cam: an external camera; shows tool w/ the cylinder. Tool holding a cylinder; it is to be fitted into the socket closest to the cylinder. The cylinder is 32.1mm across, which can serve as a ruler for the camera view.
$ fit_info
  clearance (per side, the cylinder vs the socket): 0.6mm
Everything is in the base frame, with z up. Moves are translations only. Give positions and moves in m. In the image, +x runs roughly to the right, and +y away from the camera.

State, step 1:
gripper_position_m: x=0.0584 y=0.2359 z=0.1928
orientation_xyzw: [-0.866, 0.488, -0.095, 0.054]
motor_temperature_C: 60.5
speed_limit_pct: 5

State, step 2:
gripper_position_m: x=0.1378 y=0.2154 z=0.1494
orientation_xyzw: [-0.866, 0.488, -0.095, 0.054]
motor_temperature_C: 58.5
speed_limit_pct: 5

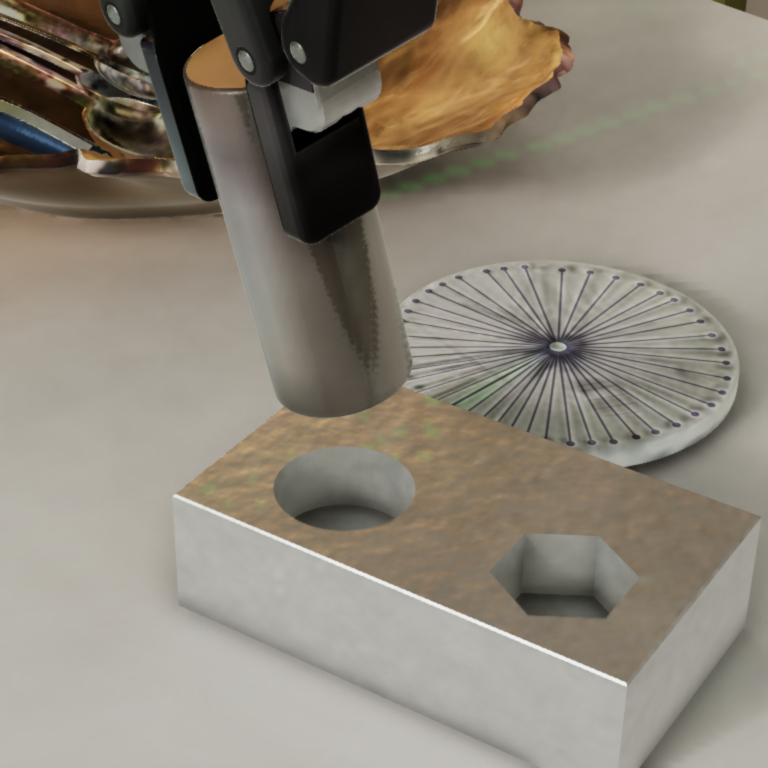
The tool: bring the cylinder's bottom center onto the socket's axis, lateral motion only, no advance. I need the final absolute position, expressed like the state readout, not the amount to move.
x=0.1381 y=0.2153 z=0.1494
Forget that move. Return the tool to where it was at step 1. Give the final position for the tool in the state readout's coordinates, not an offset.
x=0.0584 y=0.2359 z=0.1928
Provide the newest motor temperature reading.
58.5 C
